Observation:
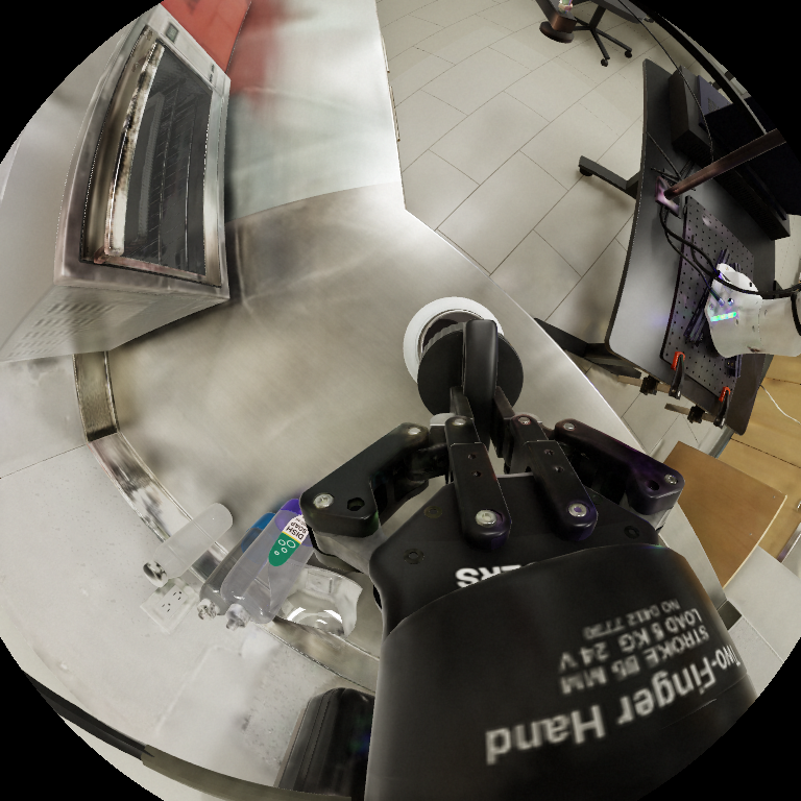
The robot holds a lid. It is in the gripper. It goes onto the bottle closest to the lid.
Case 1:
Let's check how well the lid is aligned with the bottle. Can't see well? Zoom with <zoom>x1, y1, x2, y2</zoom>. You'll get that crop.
<zoom>350, 250, 530, 430</zoom>
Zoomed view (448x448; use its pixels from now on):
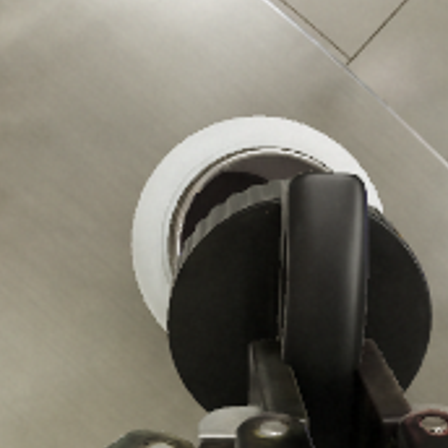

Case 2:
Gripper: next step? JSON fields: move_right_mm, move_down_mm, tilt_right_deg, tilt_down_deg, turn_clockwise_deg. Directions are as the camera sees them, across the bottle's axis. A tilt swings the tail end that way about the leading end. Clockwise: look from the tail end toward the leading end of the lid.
{"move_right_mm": -4.4, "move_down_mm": -14.5, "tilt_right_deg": 2, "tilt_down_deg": -15, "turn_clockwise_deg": 0}
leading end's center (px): (294, 300)
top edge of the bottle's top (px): (272, 147)
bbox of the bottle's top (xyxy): [172, 148, 366, 343]
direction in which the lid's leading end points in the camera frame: [0.11, -0.43, 0.90]
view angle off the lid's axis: 21°
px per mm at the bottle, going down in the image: 3.3

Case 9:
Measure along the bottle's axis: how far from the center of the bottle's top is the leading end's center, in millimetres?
Hard to tell when looking along the axis: probably 19 to 44 mm. A look from the side would settle it.
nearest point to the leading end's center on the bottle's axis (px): (279, 247)
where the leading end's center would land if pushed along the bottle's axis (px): (285, 294)
